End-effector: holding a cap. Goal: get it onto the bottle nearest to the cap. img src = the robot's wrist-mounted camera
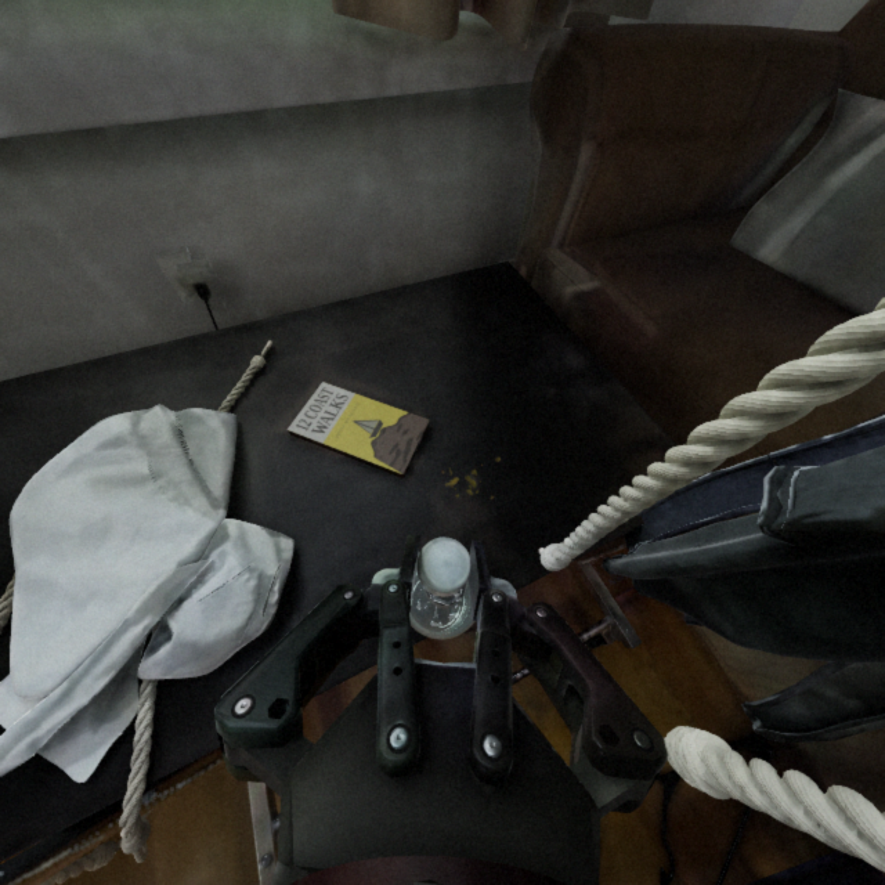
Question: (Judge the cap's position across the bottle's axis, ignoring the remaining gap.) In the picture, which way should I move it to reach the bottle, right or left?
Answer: right

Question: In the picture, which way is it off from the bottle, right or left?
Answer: left

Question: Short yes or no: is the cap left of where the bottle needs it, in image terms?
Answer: Yes

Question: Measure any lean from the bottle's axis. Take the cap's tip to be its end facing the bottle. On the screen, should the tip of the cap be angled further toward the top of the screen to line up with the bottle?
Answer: Yes

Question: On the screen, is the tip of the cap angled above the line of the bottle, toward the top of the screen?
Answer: No

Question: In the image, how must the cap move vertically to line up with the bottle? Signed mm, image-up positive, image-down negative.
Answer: -6.1 mm

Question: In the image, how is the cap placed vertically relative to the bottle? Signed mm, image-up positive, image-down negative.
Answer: +6.1 mm

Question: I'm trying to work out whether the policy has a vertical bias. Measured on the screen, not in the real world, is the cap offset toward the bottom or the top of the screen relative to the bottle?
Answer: Top
